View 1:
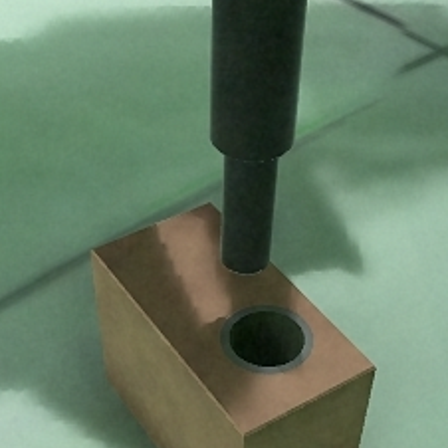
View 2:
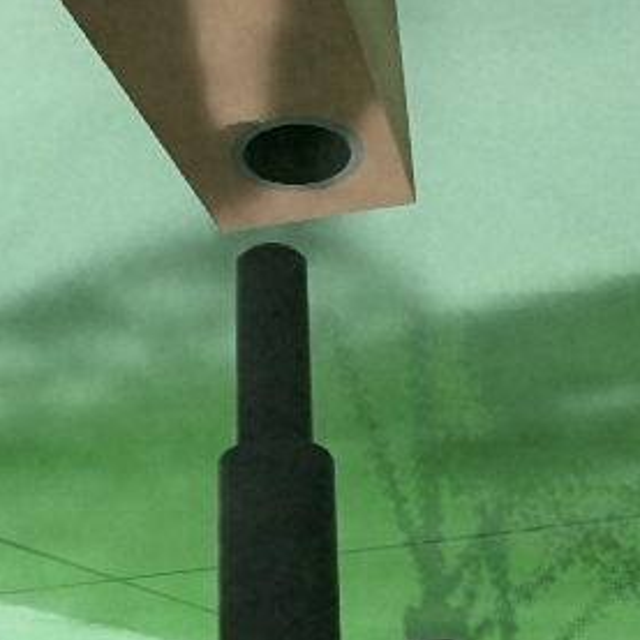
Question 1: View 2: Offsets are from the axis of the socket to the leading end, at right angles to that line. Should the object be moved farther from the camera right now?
Yes

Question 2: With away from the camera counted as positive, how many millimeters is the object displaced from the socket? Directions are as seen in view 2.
-3 mm

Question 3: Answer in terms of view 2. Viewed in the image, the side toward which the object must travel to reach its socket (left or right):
Right

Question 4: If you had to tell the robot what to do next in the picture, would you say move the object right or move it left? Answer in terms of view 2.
I'd say move it right.

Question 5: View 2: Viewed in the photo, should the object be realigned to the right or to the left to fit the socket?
Right
